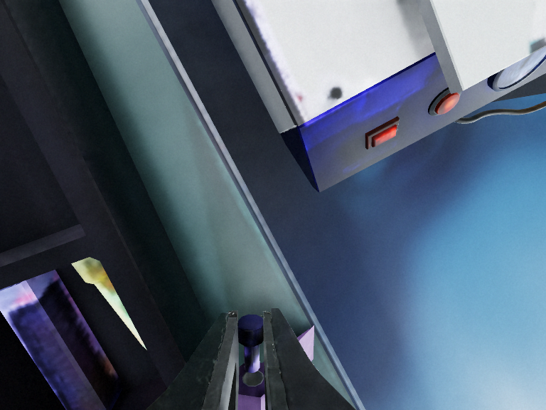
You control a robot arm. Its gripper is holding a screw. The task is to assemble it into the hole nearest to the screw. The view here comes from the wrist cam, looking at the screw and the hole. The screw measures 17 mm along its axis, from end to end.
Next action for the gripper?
Shift the screw 2 mm nearer to the camera. Then slide it straight in.
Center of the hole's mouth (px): (253, 377)
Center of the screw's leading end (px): (252, 368)
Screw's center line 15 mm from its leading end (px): (250, 327)
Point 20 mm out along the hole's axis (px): (252, 321)
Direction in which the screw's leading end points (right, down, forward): [0.01, 0.98, 0.22]
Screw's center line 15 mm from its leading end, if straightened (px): (251, 326)
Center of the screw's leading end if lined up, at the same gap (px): (253, 372)
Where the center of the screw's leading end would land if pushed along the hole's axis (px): (252, 373)
